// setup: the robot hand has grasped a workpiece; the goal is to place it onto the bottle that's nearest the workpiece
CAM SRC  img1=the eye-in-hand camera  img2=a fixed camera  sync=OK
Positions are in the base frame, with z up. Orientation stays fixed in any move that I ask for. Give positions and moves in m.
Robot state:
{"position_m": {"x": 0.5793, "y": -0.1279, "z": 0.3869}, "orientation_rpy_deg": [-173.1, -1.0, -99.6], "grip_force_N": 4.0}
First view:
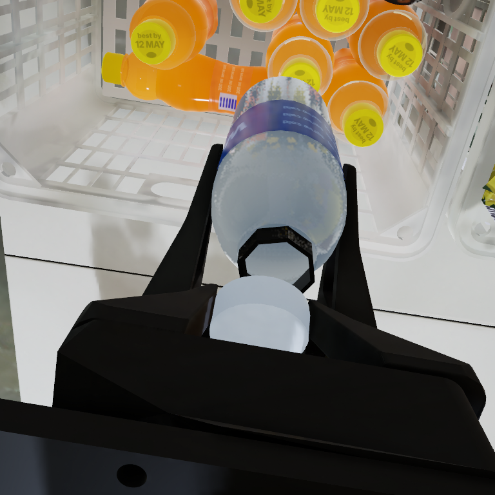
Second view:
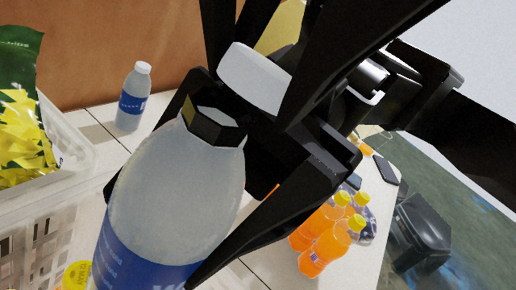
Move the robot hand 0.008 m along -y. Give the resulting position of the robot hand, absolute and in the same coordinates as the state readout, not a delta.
{"x": 0.5793, "y": -0.1359, "z": 0.3869}
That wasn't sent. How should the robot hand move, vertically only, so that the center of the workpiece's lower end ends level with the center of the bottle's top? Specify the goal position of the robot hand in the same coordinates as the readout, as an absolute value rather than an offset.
{"x": 0.5793, "y": -0.1279, "z": 0.3807}
